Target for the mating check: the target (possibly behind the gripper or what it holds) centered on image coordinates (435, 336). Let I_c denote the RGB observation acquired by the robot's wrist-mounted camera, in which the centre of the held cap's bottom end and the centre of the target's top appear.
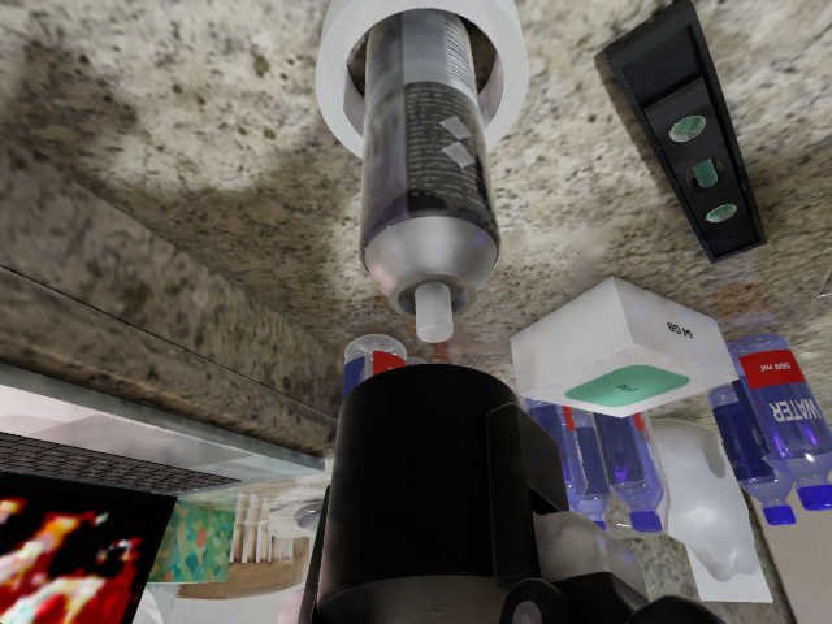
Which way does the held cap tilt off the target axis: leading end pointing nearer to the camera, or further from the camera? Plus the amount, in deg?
Further, 15°
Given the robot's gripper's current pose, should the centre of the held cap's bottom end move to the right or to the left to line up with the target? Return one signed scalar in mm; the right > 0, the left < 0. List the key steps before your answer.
Leading end at [429, 419], target at [435, 336]
Gap along the axis ≈ 29.0 mm
Pushed straight on, it lands at [425, 329]
Its miss has a component of 9.2 px to the left
Scale that way ≈ 3.12 px/mm
Offset = 9.2 / 3.12 = 2.9 mm
Final answer: 2.9
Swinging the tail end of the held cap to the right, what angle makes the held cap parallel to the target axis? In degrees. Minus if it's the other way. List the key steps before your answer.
Leading end at [429, 419]
30 mm back along its center line: [434, 528]
If it were straight, that would be at [435, 535]
The difference has a component of 0.3 px to the left
At about 4.07 px/mm, that's 0.3 / 4.07 = 0.1 mm
Its tail end leans asin(0.1 / 30) = 0° that way
Final answer: 0
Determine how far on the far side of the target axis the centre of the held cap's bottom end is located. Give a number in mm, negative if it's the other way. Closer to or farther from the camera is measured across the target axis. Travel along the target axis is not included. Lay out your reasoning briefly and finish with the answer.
Leading end at [429, 419], target at [435, 336]
Gap along the axis ≈ 29.0 mm
Pushed straight on, it lands at [425, 329]
Its miss has a component of 6.7 px nearer to the camera
Scale that way ≈ 1.45 px/mm
Offset = 6.7 / 1.45 = 4.6 mm
Final answer: -4.6
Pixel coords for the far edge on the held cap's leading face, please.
[432, 462]
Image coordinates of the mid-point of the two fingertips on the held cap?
[432, 452]
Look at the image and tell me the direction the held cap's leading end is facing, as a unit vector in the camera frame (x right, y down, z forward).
[-0.01, -0.70, 0.71]
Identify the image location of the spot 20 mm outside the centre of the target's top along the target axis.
[438, 394]
